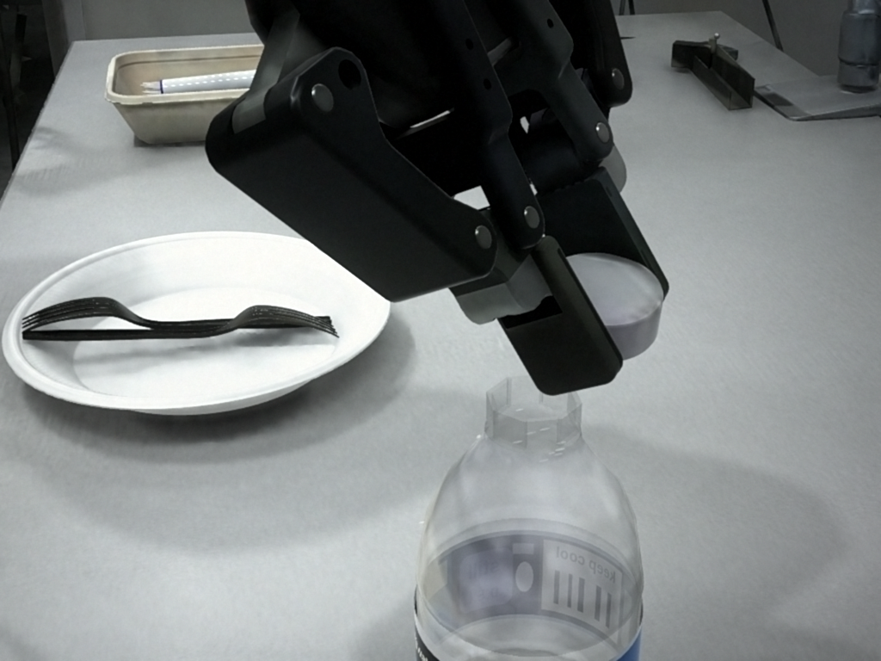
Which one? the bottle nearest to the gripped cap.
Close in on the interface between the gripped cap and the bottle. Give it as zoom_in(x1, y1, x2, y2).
zoom_in(450, 180, 780, 510)
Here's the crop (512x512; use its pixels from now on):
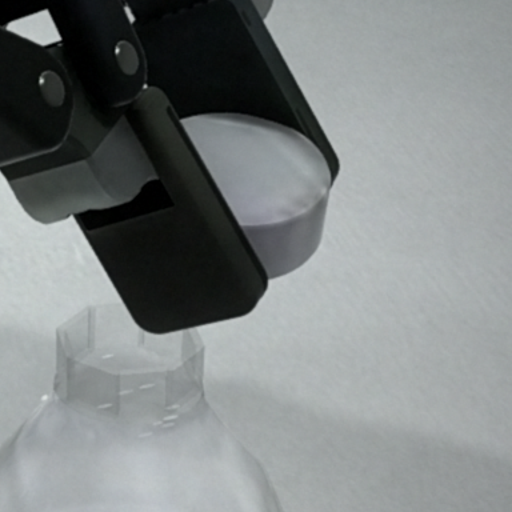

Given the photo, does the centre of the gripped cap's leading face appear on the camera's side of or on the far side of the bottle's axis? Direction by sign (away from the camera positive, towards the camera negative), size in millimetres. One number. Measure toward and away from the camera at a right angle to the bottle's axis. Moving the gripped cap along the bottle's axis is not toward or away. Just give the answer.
3.0

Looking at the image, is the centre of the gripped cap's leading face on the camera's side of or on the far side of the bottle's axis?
Far side

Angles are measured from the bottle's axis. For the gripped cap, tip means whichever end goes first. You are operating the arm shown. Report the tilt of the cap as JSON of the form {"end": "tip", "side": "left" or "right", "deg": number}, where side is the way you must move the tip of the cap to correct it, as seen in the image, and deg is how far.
{"end": "tip", "side": "right", "deg": 3}

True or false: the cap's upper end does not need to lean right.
true

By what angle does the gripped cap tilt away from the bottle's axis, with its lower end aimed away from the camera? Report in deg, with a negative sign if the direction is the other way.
11

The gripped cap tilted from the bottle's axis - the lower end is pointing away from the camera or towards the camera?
Away

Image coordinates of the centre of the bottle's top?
(129, 336)

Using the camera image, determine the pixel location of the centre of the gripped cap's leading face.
(228, 226)

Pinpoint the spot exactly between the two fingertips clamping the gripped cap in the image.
(245, 252)

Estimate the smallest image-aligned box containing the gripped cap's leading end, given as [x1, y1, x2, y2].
[134, 169, 321, 286]

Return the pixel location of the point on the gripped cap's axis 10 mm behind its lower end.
(234, 175)

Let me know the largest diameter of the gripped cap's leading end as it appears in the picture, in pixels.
188

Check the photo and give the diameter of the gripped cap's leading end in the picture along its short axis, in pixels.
115

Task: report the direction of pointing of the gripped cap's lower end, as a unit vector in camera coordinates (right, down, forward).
[-0.02, 0.78, 0.63]

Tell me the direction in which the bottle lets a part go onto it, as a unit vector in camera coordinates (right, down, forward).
[0.01, 0.89, 0.46]

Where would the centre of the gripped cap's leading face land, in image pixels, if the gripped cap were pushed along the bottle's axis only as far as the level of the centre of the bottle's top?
(222, 331)

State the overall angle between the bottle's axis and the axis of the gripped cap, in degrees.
11
